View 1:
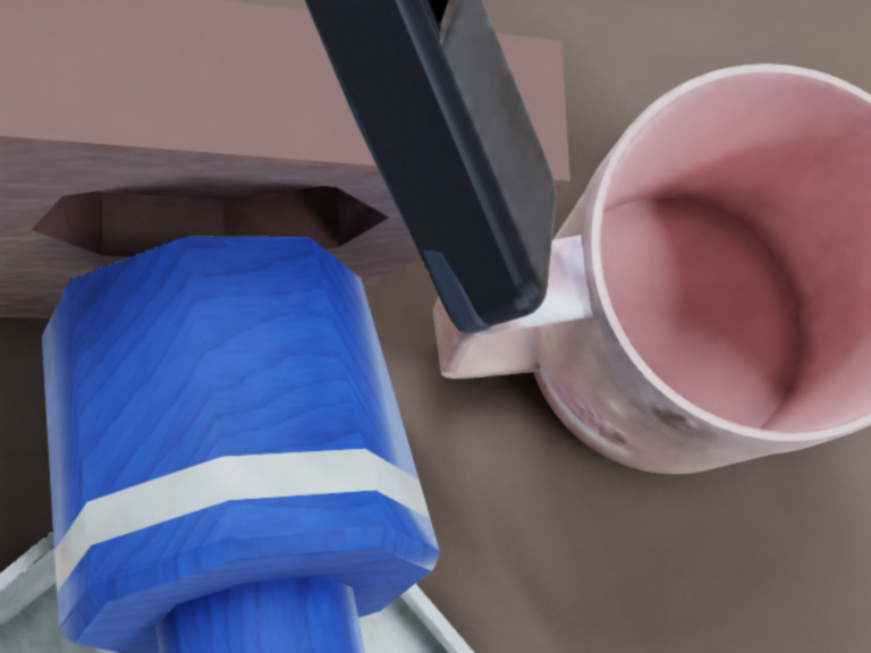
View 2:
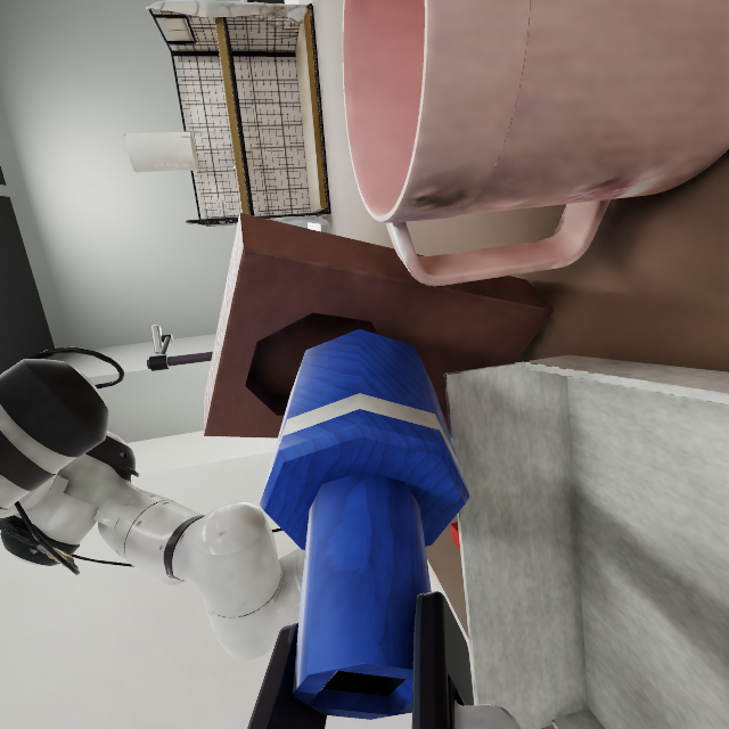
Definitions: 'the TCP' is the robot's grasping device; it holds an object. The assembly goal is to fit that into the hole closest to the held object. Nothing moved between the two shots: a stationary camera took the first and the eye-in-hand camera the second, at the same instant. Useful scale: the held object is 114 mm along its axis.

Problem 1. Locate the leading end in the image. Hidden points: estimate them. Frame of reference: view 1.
(202, 305)
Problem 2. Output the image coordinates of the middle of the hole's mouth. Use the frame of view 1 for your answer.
(211, 223)
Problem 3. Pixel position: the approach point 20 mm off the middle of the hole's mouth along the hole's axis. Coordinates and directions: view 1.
(213, 326)
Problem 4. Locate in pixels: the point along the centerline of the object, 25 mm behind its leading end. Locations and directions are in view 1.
(222, 422)
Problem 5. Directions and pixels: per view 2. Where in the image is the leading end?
(362, 389)
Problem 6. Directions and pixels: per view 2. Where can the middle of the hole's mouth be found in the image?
(320, 371)
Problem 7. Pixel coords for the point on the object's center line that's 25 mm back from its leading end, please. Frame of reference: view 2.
(363, 429)
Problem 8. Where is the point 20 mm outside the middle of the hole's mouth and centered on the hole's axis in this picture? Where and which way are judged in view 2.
(328, 404)
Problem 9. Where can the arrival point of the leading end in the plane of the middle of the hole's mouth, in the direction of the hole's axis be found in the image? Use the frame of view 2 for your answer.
(355, 369)
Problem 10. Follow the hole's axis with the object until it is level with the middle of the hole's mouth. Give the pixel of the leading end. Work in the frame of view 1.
(201, 243)
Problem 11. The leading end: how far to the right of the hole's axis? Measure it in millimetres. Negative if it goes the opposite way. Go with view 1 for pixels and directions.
-2
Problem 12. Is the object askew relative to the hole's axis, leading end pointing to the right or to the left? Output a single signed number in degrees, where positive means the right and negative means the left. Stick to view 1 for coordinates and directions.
-8
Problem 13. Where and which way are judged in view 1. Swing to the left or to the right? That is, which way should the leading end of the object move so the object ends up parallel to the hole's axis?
right
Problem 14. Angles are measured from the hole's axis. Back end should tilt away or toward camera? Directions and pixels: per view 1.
away
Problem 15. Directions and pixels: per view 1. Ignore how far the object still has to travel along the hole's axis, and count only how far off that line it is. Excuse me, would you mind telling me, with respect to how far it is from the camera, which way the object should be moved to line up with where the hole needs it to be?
Nearer the camera
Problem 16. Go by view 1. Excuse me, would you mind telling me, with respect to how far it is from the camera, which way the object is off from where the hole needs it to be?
Too far from the camera
